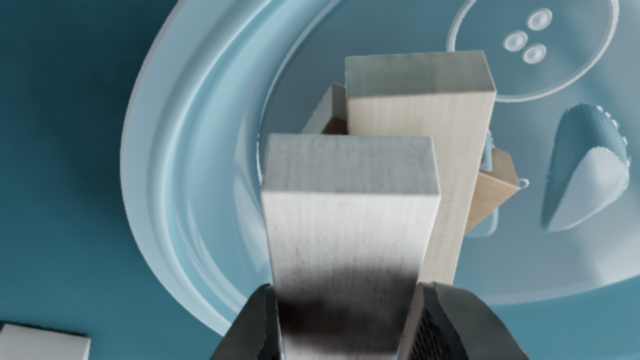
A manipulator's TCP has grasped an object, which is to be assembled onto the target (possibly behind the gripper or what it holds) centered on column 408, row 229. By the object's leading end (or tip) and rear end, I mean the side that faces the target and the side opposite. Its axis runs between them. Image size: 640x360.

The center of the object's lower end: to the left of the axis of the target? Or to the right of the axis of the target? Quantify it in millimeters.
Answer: 17.4 mm left

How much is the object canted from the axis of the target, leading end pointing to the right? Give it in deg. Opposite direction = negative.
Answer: 1

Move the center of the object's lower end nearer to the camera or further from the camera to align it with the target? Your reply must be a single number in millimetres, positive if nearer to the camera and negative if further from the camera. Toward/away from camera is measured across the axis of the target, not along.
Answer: -3.2

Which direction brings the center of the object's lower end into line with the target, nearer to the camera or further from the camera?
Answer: Further

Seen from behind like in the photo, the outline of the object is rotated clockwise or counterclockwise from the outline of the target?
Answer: clockwise

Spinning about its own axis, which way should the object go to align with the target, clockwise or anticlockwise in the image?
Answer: It should go anticlockwise.

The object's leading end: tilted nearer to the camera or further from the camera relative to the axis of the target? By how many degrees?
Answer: 1 degree nearer

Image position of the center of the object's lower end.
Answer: [342, 264]

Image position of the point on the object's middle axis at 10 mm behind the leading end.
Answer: [342, 301]

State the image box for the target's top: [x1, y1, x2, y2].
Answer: [344, 91, 498, 310]

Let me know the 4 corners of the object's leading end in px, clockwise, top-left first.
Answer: [267, 131], [432, 135], [385, 340], [291, 338]

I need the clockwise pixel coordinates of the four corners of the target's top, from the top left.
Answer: [344, 98], [498, 91], [447, 309], [355, 310]
